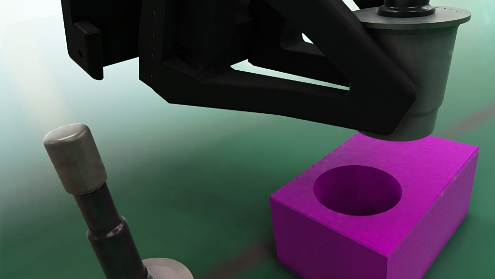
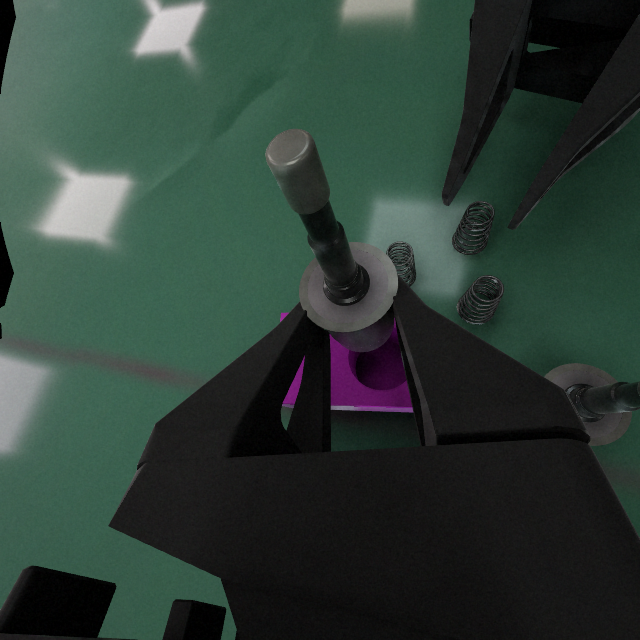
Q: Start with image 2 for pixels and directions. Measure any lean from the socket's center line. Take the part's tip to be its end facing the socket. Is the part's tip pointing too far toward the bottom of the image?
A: Yes
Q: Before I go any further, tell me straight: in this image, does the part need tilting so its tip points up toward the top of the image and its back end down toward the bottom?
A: Yes
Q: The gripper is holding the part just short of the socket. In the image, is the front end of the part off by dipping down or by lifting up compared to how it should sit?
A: down
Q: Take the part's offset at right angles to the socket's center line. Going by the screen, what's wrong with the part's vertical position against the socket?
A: It's high
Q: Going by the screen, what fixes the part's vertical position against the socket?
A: Bring it lower
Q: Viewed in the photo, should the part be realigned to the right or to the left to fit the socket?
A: Right
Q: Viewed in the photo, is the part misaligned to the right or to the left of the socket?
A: Left
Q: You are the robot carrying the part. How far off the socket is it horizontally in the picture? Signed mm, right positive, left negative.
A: -5.5 mm
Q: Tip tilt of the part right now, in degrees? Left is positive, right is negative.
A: -3°
